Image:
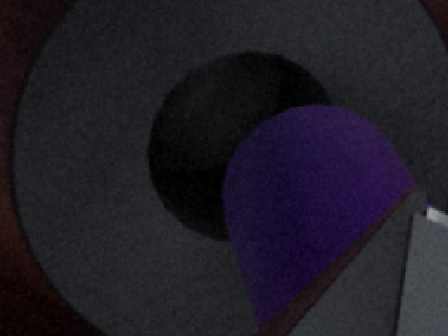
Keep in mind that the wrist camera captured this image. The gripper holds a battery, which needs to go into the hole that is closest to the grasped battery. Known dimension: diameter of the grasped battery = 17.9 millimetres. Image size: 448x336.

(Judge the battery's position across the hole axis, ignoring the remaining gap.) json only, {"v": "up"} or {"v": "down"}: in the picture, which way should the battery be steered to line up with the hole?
{"v": "up"}
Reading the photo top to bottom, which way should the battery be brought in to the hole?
Toward the top
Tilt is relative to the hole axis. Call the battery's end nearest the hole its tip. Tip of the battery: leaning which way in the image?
Right
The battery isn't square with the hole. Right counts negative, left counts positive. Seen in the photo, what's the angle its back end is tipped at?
6°
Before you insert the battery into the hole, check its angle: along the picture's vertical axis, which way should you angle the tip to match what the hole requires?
Down
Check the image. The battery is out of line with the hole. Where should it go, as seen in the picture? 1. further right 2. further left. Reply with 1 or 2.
2
